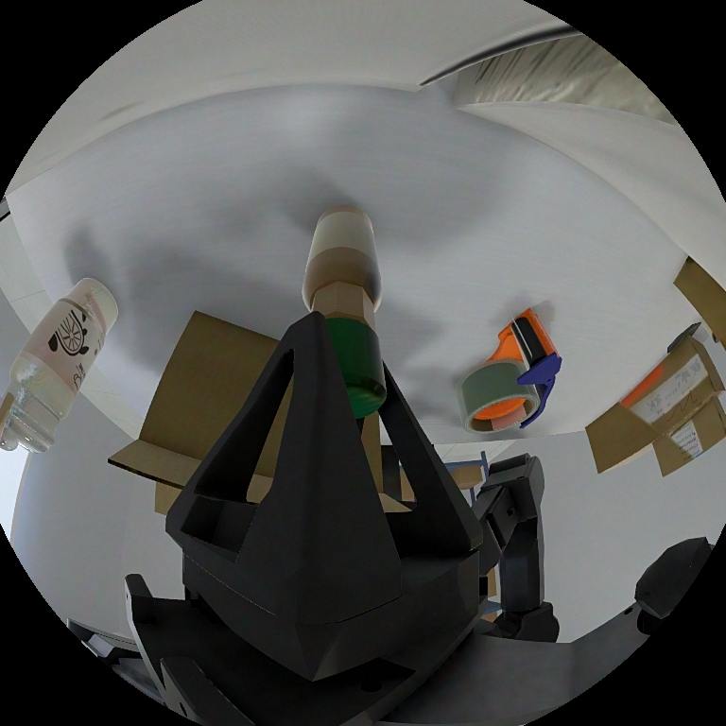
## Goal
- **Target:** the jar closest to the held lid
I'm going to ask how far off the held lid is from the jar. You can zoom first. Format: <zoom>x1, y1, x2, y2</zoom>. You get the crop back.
<zoom>270, 250, 400, 380</zoom>
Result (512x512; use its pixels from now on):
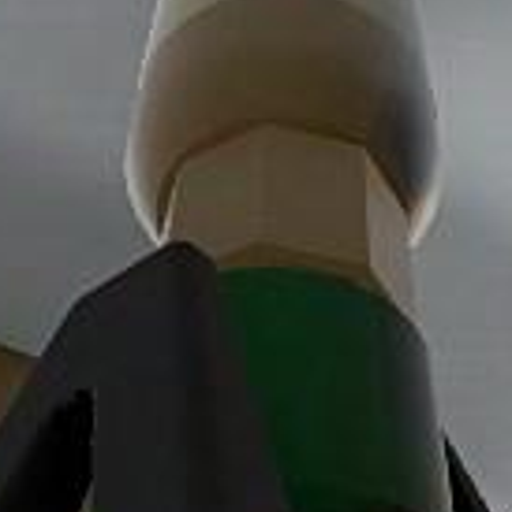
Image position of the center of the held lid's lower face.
(266, 385)
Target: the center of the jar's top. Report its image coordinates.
(277, 348)
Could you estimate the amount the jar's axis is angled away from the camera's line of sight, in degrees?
46°
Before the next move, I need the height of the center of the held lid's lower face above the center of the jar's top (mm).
5.1 mm
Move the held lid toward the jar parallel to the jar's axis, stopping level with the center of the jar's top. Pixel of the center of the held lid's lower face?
(268, 346)
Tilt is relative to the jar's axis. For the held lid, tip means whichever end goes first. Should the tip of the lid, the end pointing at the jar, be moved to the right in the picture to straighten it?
Yes
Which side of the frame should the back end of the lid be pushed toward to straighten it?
Left
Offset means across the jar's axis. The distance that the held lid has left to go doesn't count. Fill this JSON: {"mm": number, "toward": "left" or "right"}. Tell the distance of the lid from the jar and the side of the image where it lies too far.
{"mm": 0.8, "toward": "left"}
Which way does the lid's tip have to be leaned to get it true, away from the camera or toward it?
Away
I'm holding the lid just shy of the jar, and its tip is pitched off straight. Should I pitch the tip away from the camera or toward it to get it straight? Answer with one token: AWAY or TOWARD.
AWAY
